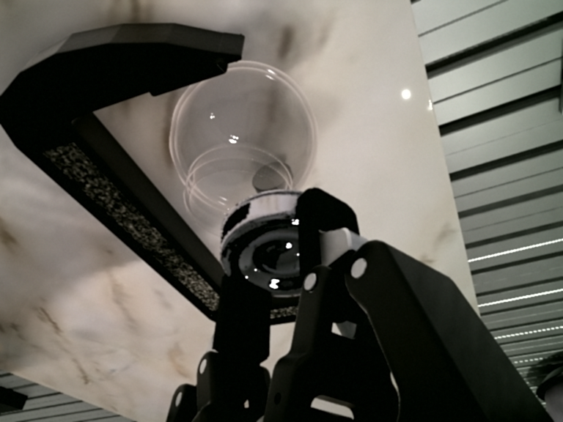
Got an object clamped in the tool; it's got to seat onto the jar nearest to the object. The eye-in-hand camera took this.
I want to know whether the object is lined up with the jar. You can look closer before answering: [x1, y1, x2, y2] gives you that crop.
[120, 80, 420, 380]
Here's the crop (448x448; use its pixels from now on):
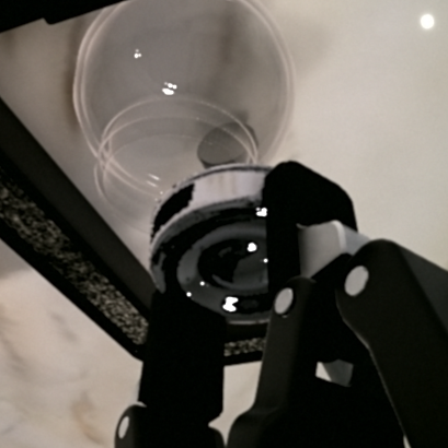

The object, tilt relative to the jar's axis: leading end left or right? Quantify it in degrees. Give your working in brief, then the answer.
Leading end at (244,232)
10 mm back along its center line: (244,260)
If it were straight, that would be at (243,261)
The difference has a component of 0.5 px right
At about 3.69 px/mm, that's 0.5 / 3.69 = 0.1 mm
Its tail end leans asin(0.1 / 10) = 1° that way, so its leading end points left
Answer: Left, 1°

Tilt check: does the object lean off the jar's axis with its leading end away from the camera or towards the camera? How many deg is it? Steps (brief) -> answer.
If it were straight, the object would be seen about 51° from end-on
It's seen about 48° from end-on
Its tail end leans 51 - 48 = 3° towards the camera, so its leading end points away from the camera
Answer: Away, 3°

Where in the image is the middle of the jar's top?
(175,190)

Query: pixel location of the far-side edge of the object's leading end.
(237,289)

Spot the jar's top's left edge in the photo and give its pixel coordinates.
(94,185)

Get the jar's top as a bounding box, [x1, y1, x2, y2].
[95, 130, 255, 240]

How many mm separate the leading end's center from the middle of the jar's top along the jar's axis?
14.6 mm

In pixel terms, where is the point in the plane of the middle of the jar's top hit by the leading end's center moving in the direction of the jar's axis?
(244,194)
